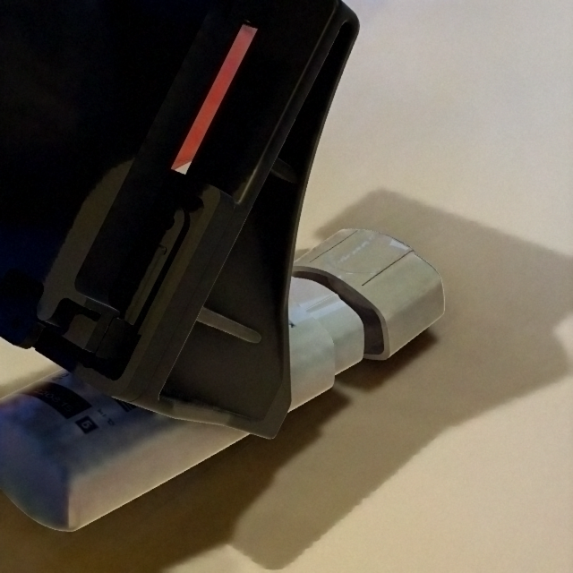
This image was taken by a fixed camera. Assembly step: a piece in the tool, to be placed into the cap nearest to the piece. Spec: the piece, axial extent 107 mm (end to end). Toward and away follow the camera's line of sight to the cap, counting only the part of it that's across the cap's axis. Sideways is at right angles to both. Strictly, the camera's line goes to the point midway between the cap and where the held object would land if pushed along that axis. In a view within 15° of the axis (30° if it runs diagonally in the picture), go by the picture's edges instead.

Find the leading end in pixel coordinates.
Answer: (315, 318)

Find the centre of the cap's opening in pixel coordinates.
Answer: (335, 312)

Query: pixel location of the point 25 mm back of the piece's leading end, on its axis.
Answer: (256, 348)

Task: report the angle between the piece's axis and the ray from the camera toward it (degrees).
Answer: 51

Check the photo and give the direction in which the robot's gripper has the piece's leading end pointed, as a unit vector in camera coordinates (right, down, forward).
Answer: [0.71, -0.34, 0.62]

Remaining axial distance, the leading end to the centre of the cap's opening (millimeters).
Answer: 9 mm

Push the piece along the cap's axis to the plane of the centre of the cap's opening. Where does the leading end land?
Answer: (335, 303)

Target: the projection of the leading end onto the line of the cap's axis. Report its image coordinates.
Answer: (315, 326)

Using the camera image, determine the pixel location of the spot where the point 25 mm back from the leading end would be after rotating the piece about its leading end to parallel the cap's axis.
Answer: (256, 361)

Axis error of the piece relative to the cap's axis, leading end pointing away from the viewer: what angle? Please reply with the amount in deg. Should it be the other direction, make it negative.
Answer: 8

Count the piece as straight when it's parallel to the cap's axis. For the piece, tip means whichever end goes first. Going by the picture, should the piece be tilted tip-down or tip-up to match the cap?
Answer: tip-up

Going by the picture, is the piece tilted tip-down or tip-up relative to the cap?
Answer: tip-down

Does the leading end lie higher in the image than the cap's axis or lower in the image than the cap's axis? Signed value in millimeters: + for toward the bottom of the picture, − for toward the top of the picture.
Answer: -2

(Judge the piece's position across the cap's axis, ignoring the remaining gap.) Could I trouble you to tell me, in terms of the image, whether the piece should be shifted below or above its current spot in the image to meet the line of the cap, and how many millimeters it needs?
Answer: Below, 2 mm

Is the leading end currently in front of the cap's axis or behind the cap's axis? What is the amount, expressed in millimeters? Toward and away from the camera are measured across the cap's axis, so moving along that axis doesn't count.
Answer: 3 mm in front

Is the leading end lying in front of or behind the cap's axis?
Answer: in front

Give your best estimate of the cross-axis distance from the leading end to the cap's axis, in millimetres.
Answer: 4
